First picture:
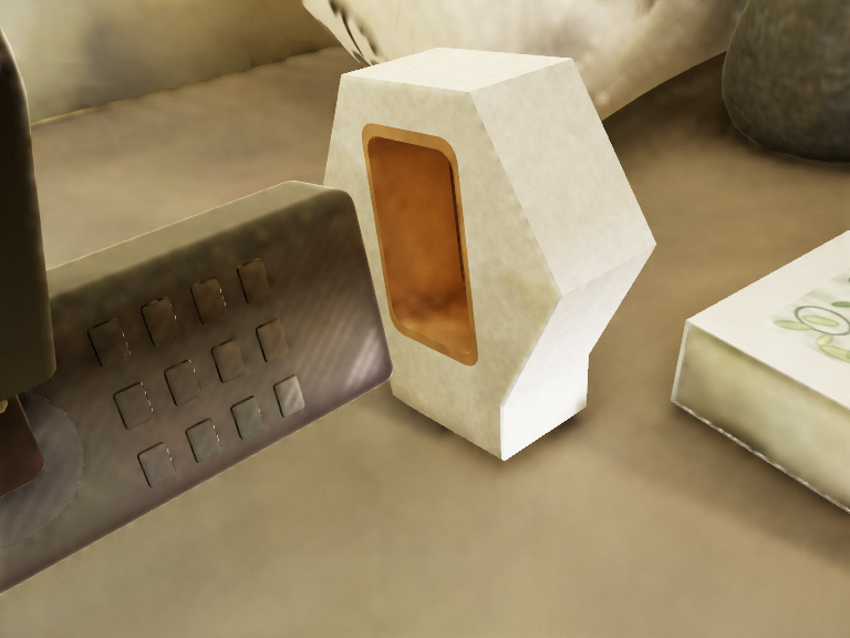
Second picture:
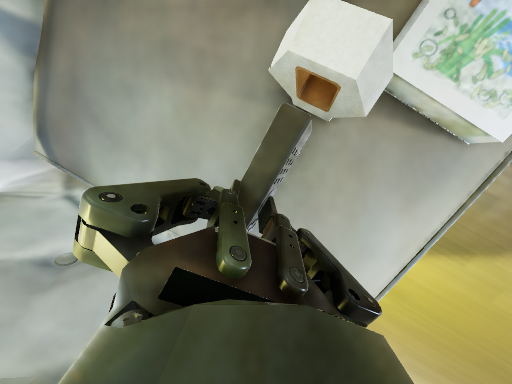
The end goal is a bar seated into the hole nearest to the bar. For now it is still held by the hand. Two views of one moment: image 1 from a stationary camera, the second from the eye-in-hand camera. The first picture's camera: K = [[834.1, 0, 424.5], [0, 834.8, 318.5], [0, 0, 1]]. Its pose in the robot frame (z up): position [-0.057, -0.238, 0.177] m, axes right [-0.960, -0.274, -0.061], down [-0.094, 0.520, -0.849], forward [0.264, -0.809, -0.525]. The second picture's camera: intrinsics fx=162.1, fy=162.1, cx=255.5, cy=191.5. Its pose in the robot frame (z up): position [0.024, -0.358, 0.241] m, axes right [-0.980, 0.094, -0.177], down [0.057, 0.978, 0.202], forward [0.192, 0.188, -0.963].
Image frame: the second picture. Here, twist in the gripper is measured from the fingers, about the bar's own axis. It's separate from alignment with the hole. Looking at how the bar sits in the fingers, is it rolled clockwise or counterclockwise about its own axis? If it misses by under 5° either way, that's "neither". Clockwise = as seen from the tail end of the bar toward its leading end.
counterclockwise

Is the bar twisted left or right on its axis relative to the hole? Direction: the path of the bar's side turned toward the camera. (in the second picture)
left

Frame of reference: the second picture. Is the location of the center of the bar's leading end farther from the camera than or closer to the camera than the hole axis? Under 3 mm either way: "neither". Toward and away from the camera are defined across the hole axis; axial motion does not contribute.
neither

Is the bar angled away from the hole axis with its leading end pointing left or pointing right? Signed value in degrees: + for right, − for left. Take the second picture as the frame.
1

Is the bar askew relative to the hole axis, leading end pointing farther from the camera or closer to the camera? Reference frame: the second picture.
closer

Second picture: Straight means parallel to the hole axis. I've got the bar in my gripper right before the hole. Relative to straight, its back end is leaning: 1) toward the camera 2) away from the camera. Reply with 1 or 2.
2
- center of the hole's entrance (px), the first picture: (419, 246)
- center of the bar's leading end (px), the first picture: (348, 277)
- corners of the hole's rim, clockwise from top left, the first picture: (364, 133), (451, 152), (473, 359), (394, 321)
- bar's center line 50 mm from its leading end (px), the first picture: (141, 371)
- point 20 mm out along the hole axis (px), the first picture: (351, 276)
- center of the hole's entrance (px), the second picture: (314, 93)
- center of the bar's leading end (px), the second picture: (300, 116)
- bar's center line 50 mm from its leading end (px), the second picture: (270, 167)
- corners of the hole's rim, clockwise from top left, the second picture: (297, 67), (338, 86), (326, 111), (298, 97)
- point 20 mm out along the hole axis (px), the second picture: (301, 116)
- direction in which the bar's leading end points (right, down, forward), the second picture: [0.47, -0.83, -0.29]
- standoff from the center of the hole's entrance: 20 mm
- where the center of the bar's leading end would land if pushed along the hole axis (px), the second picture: (313, 92)
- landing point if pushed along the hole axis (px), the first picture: (416, 247)
